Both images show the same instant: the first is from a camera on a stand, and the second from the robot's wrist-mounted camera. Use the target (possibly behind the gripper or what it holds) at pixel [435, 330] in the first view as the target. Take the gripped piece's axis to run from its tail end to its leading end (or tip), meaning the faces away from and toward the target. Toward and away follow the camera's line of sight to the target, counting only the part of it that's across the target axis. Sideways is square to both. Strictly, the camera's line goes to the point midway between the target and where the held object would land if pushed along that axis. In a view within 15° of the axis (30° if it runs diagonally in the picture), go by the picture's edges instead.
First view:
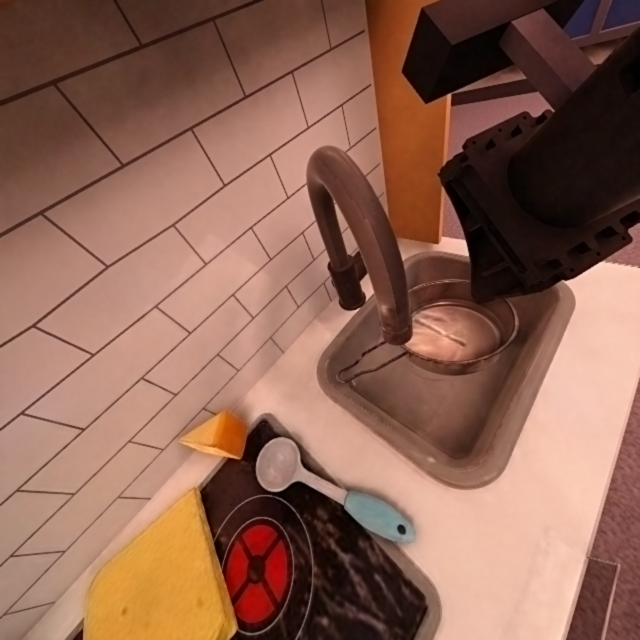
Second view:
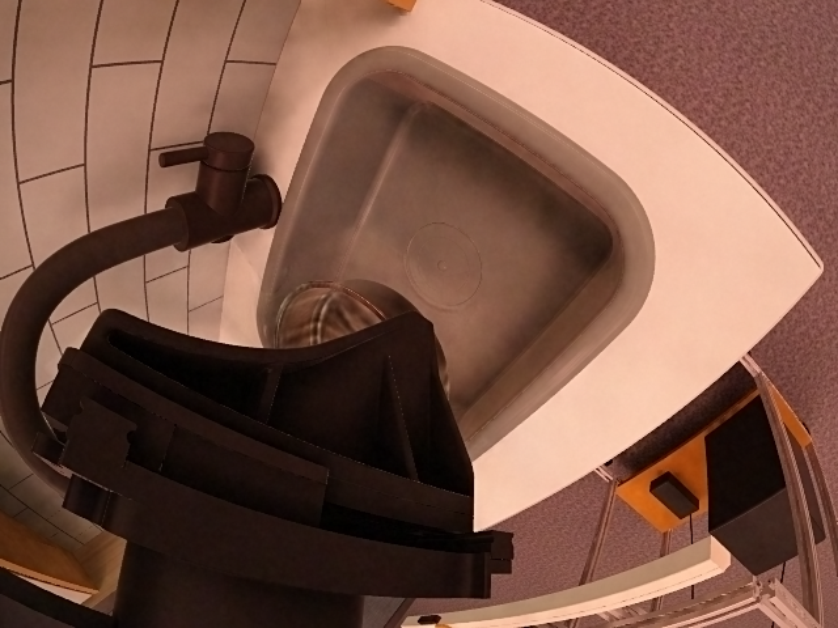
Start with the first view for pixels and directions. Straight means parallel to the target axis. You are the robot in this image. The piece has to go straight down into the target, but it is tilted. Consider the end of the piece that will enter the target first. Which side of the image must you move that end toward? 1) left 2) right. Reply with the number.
1

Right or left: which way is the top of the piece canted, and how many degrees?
Left, 3 degrees

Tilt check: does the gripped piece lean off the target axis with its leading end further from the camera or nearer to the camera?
nearer

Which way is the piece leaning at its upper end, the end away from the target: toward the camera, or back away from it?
Back away from it

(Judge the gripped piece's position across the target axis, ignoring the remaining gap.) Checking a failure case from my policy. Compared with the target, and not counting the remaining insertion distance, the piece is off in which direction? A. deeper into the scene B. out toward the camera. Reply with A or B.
B

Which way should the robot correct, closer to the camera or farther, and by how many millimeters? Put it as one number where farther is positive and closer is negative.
+17.6 mm
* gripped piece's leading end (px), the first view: [446, 336]
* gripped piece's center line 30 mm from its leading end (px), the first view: [446, 314]
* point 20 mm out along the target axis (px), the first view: [435, 318]
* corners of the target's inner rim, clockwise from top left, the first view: [416, 250], [571, 281], [473, 490], [313, 373]
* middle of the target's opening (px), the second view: [382, 313]
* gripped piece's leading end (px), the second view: [377, 362]
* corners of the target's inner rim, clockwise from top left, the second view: [352, 45], [663, 253], [409, 491], [257, 342]
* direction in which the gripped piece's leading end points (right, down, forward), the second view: [0.55, -0.28, 0.78]
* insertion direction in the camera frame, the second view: [0.51, -0.37, 0.77]
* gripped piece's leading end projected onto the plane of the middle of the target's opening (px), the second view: [395, 348]
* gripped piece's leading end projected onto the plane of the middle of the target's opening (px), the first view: [445, 345]
